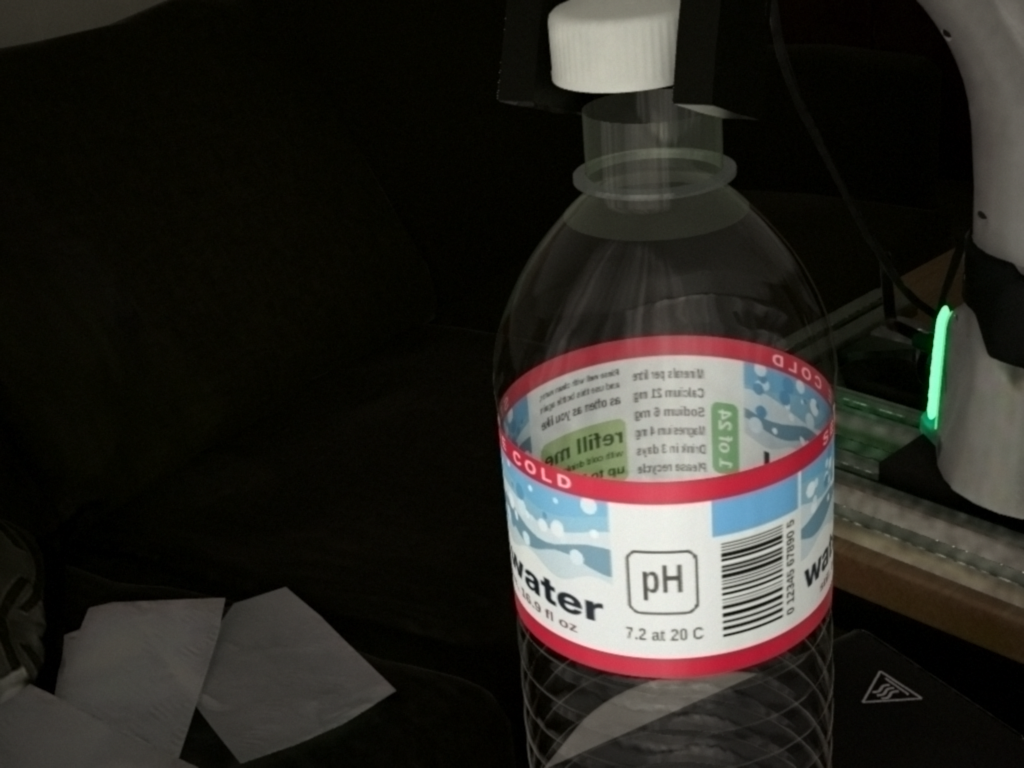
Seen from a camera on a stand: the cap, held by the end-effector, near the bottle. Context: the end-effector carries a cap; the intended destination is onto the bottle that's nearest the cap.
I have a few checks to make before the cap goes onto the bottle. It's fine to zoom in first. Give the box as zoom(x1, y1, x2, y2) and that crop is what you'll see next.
zoom(450, 0, 840, 390)
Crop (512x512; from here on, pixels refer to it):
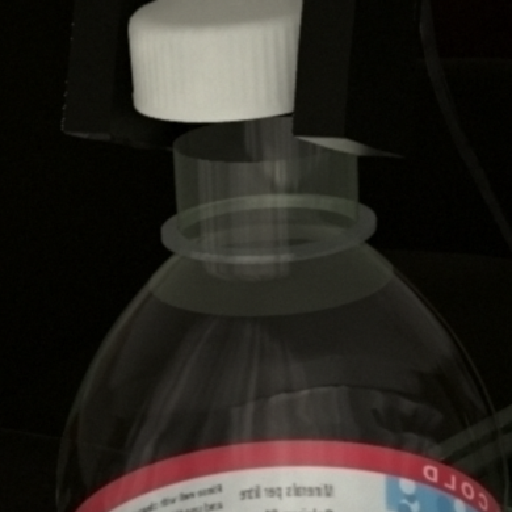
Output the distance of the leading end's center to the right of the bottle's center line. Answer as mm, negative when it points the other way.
-2.7
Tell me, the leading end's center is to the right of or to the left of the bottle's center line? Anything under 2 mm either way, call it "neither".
Left
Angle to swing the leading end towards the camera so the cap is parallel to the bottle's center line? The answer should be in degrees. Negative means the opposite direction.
2
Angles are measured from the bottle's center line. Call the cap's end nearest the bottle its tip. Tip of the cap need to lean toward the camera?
Yes
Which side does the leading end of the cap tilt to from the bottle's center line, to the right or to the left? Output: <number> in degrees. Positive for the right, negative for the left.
1
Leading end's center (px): (240, 91)
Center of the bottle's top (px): (268, 220)
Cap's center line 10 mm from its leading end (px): (234, 13)
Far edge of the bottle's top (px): (266, 191)
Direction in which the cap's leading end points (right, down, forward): [0.12, 0.89, 0.44]
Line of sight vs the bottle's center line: 74 degrees
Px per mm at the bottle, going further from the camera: 2.2
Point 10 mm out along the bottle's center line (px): (264, 146)
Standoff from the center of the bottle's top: 17.4 mm
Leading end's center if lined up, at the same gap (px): (261, 89)
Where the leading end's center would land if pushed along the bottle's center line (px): (248, 223)
